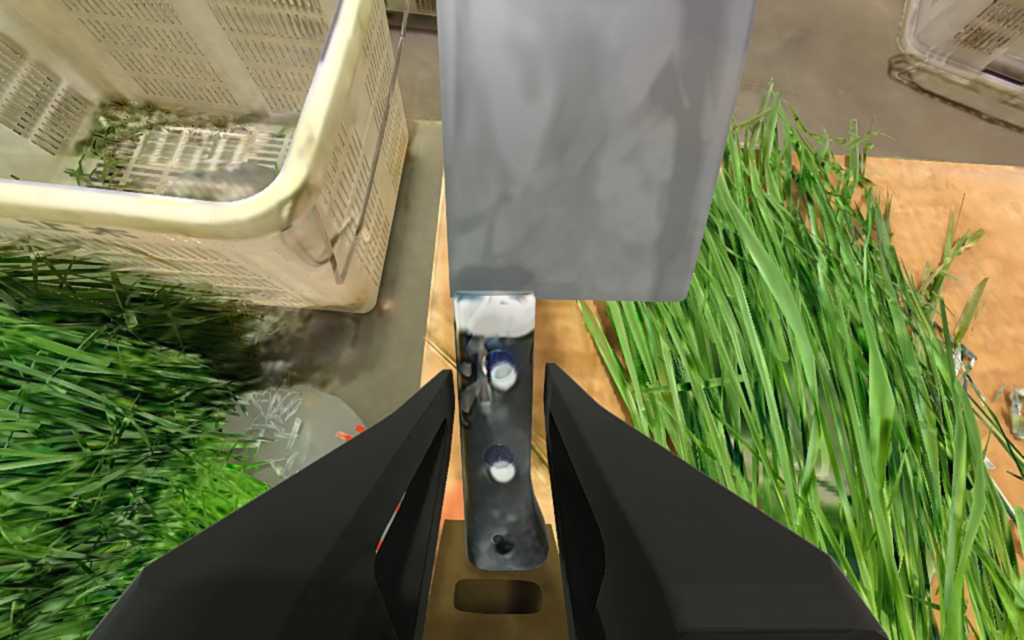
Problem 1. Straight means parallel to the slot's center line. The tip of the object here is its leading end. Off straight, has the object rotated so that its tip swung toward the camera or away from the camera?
Away from the camera
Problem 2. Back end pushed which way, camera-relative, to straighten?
Away from the camera.
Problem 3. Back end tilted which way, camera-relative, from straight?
Toward the camera.
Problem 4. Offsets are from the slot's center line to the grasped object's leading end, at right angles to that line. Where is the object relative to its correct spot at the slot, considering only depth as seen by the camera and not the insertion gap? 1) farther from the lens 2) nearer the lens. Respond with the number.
1
